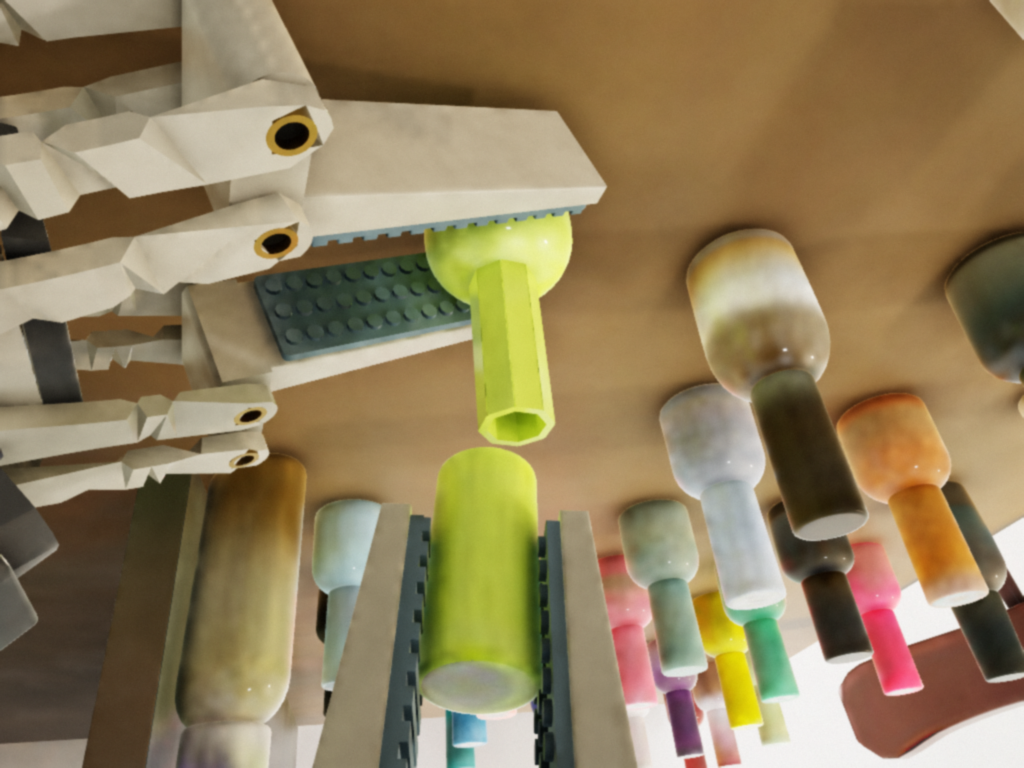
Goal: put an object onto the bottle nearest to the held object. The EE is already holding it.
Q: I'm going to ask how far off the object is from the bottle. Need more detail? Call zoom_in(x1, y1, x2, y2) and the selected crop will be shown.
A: zoom_in(260, 290, 720, 750)
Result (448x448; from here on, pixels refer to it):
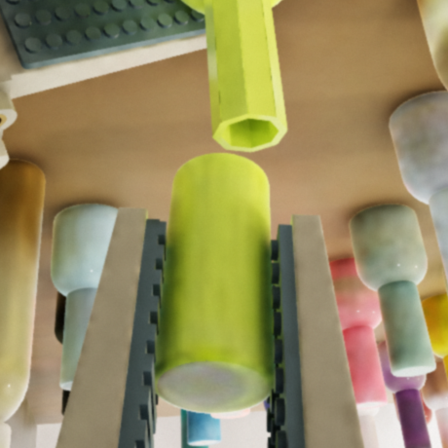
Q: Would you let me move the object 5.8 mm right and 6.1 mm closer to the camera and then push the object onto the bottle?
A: Not yet. Tilt the object's tail end 5 degrees right and 13 degrees farther from the camera, pivoting on its leading end. Then make that move, and guide it straight on.
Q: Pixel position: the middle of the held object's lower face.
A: (221,183)
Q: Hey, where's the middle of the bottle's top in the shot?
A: (250,133)
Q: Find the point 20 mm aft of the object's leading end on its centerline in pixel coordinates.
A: (217,282)
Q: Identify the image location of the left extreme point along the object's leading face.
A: (173,184)
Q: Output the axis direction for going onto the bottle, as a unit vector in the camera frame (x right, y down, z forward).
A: [-0.09, -0.82, 0.57]
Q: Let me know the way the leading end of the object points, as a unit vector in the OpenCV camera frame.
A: [0.01, -0.67, 0.74]
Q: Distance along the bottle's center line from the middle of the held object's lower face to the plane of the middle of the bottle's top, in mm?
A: 5.8 mm
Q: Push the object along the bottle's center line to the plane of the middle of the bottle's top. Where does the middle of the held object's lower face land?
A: (219,154)
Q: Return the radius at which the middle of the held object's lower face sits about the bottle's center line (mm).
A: 8.4
